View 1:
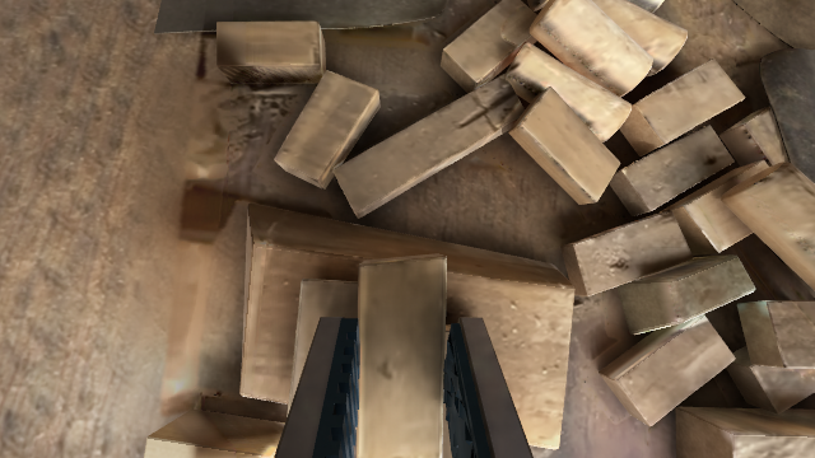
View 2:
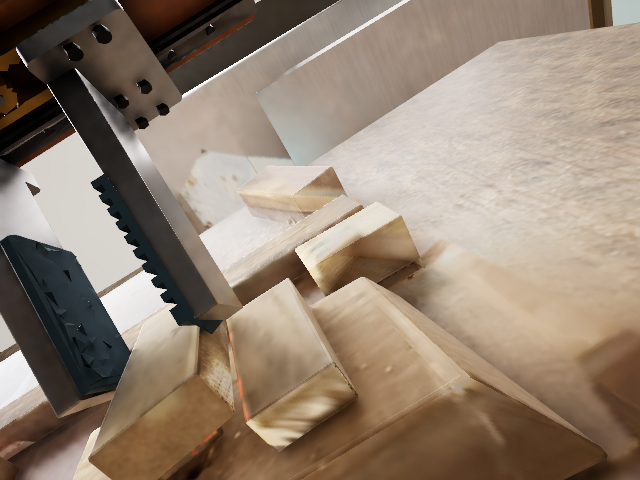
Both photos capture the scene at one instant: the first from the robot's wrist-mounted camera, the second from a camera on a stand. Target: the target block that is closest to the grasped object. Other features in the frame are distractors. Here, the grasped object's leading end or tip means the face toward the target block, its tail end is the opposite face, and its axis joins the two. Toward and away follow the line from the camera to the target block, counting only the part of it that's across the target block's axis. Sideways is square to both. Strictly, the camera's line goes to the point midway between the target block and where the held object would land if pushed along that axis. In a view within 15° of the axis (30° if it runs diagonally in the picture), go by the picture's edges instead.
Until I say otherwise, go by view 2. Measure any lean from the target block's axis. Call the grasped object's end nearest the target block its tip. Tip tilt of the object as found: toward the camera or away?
As found, the tip is tilted 8.7° toward the camera.
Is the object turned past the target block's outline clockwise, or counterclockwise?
counterclockwise
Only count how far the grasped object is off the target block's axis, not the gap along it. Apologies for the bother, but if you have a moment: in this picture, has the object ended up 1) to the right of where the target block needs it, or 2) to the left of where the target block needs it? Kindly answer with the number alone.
2
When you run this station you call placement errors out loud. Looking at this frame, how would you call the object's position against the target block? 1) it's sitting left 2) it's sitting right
1
